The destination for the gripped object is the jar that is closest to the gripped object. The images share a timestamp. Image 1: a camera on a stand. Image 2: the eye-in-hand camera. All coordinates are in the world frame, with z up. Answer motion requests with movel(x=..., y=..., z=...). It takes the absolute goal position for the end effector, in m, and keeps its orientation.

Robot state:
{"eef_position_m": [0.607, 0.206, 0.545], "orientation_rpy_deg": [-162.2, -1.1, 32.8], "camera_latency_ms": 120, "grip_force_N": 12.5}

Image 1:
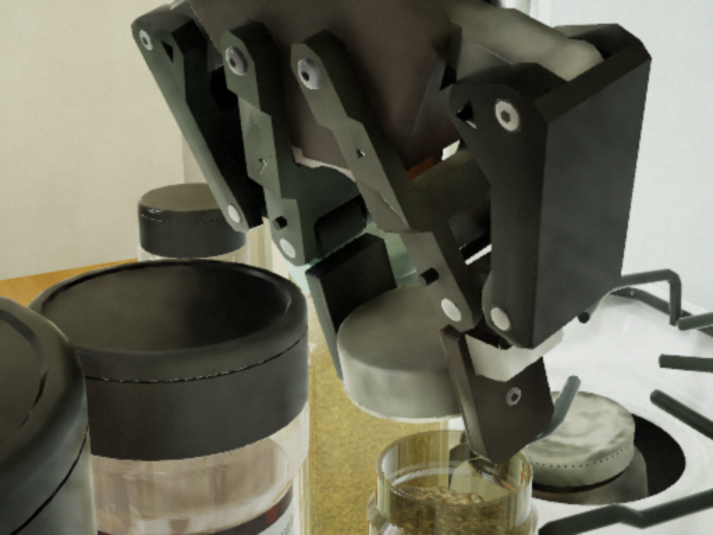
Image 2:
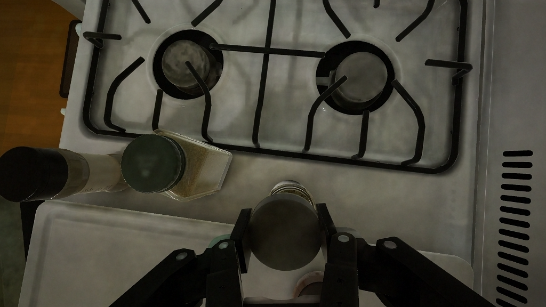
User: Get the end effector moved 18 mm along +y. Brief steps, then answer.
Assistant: Now at [0.607, 0.206, 0.545]
Move by [0.000, 0.018, 0.000]
x: 0.607 + 0.000 = 0.607
y: 0.206 + 0.018 = 0.224
z: 0.545 + 0.000 = 0.545
So: movel(x=0.607, y=0.224, z=0.545)
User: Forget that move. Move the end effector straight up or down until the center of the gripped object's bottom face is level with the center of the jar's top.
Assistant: movel(x=0.607, y=0.206, z=0.520)
